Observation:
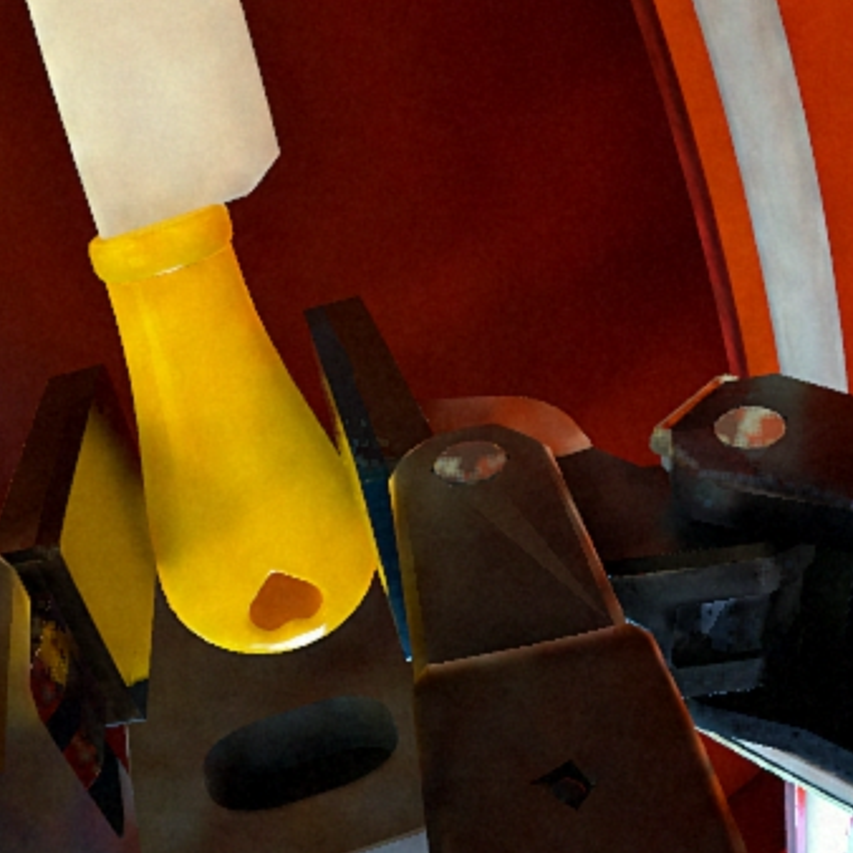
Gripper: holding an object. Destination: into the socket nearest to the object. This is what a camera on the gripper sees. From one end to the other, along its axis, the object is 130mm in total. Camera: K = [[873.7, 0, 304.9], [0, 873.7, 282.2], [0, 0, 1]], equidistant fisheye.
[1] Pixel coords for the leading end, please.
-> (294,631)
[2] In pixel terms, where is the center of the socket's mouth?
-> (299,751)
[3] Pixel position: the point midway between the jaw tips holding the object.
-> (225,410)
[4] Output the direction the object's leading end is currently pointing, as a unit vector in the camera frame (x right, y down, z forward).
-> [0.25, 0.92, 0.30]
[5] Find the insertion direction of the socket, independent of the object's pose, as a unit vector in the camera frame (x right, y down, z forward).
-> [0.24, 0.91, 0.33]
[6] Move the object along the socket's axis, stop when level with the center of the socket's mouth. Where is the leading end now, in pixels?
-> (324,717)
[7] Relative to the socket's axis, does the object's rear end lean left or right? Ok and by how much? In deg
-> 0°
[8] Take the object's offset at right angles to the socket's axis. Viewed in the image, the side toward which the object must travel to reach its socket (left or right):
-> Left
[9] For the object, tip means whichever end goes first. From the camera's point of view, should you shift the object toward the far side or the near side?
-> The near side
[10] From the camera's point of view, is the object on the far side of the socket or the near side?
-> The far side
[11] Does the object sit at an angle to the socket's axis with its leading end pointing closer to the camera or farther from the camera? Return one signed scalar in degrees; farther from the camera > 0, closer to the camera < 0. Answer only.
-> -2
